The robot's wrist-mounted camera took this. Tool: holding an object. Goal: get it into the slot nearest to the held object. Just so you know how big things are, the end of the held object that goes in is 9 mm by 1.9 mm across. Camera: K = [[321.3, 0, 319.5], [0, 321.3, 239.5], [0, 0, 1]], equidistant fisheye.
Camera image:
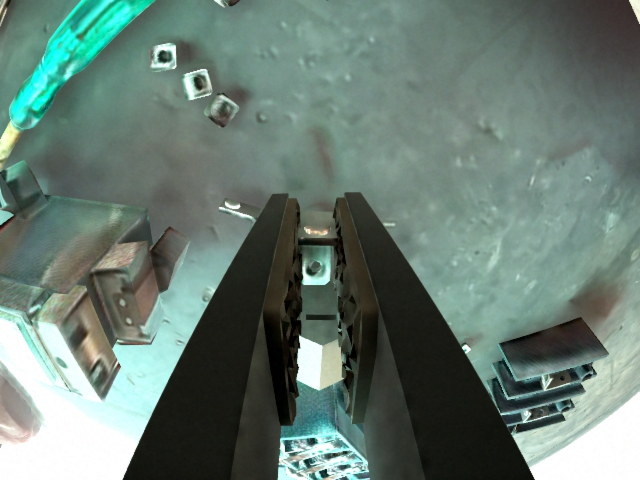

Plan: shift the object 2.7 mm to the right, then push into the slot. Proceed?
Yes. It's already straight, so go ahead.
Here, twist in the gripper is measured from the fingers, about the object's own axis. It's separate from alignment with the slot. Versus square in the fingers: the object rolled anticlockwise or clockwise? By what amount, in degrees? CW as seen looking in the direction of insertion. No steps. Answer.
1 deg anticlockwise
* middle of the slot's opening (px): (321, 317)
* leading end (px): (314, 282)
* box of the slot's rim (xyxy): [305, 314, 336, 320]
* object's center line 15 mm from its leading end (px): (315, 237)
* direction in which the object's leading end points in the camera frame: [-0.04, 0.88, 0.47]
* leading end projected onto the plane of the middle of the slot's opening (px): (312, 317)
